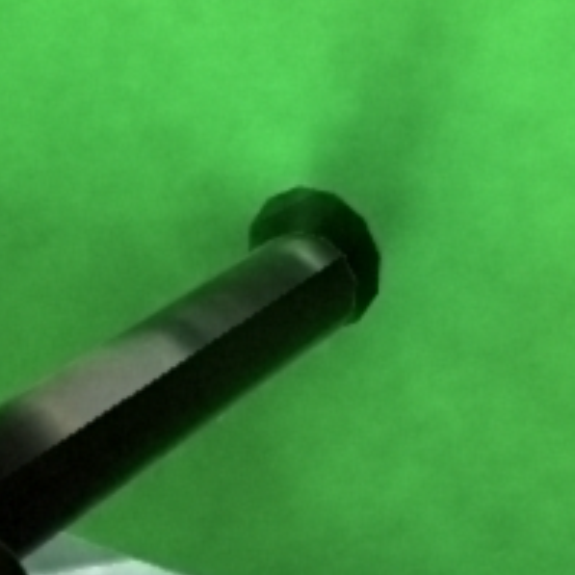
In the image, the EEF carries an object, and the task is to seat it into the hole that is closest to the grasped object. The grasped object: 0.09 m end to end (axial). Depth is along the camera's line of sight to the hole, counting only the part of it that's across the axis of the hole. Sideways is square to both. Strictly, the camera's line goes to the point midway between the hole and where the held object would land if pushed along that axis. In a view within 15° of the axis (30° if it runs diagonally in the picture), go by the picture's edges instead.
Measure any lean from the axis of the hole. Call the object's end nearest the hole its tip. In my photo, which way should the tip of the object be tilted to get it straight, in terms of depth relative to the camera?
Toward the camera
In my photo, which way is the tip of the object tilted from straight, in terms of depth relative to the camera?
Away from the camera
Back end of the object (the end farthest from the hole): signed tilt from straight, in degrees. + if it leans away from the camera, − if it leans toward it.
-2.2°
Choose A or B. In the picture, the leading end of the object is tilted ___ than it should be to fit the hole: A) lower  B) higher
B
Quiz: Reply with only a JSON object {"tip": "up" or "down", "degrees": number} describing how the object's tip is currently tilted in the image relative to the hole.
{"tip": "up", "degrees": 2.1}
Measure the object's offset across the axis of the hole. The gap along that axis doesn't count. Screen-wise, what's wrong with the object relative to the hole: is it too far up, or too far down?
It's too far down on the screen.
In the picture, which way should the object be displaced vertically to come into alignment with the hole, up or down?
Up
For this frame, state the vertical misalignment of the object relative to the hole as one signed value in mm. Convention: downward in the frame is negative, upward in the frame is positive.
-1.6 mm
